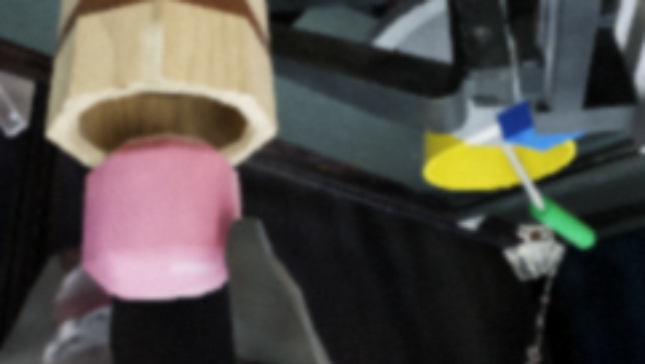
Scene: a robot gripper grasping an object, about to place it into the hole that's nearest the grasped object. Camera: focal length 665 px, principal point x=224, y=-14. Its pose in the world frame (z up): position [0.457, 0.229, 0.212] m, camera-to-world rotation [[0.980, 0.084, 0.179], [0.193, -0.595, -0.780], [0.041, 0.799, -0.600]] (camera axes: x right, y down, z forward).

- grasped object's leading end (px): x=163, y=152
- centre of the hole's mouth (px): x=162, y=135
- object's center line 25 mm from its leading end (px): x=164, y=290
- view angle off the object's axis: 70 deg
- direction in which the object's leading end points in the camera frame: [-0.06, -0.83, 0.55]
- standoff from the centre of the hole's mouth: 3 mm
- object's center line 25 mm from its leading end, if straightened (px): x=161, y=288
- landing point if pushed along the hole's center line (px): x=163, y=139
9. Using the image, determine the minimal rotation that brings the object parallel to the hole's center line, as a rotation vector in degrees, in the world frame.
[-3, -2, 0]
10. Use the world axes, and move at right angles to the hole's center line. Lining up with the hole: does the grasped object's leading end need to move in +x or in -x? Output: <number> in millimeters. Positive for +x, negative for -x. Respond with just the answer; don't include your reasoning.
0
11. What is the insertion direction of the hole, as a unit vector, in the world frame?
[0.00, 0.00, -1.00]
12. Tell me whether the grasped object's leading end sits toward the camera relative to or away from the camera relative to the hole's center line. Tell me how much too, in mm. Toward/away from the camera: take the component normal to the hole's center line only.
away, 2 mm
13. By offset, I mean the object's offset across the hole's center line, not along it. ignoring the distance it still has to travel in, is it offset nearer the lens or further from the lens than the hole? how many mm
further from the lens, 2 mm
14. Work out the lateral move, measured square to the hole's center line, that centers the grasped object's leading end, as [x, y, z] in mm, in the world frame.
[-0.4, 2.0, 0.0]
